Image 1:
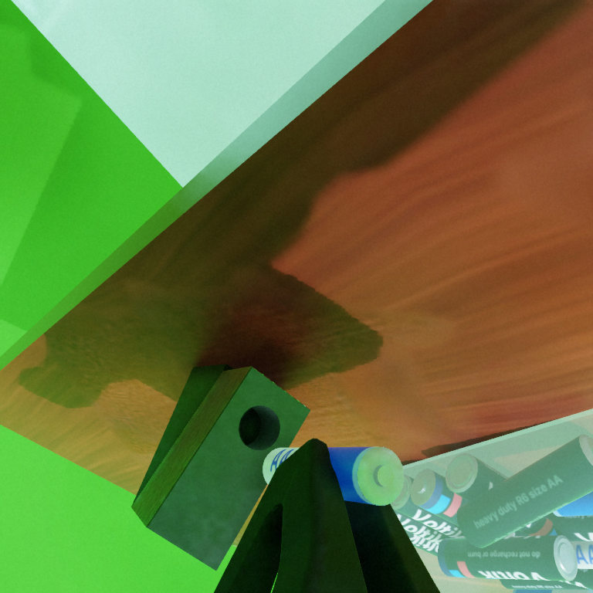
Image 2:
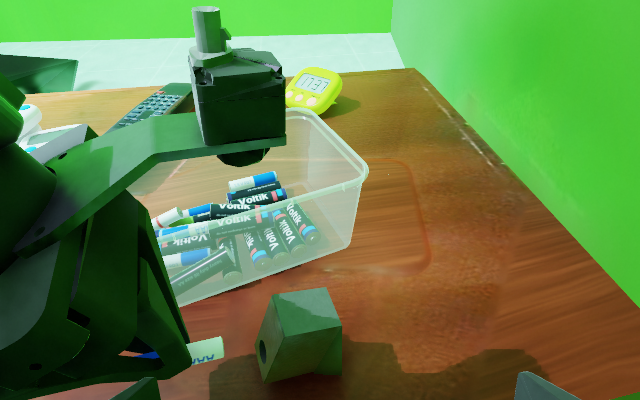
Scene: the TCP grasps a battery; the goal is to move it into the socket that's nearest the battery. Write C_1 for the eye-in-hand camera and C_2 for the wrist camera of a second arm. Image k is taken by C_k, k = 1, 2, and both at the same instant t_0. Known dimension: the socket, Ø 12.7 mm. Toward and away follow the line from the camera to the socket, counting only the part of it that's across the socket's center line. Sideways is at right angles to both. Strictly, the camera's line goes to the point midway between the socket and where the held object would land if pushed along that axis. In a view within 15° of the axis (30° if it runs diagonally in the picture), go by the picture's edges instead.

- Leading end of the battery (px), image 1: [280, 468]
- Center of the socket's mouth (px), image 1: [259, 427]
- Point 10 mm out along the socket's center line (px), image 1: [272, 429]
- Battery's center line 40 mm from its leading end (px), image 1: [369, 474]
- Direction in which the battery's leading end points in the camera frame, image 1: [-0.44, 0.24, 0.86]
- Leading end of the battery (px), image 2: [222, 346]
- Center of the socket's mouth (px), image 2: [262, 351]
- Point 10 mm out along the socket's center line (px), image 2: [244, 355]
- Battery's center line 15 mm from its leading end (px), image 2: [192, 353]
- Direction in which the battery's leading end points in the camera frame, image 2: [0.92, -0.09, 0.38]
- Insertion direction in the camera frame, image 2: [0.90, -0.02, 0.44]
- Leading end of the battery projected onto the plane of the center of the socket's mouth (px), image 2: [264, 338]
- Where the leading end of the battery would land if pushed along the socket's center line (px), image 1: [251, 460]
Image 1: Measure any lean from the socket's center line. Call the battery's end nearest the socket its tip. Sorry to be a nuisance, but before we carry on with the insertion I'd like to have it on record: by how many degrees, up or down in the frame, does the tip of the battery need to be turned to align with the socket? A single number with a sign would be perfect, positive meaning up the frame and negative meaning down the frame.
+5°
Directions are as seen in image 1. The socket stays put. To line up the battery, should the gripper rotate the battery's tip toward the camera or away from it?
Rotate the tip 2° away from the camera.
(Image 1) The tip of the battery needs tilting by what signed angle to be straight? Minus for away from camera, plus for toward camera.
-2°
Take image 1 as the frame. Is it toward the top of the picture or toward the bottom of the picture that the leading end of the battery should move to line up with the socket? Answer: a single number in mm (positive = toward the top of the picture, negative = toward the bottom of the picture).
9
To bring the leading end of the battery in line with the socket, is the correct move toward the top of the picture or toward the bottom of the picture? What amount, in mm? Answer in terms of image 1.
Up, 9 mm
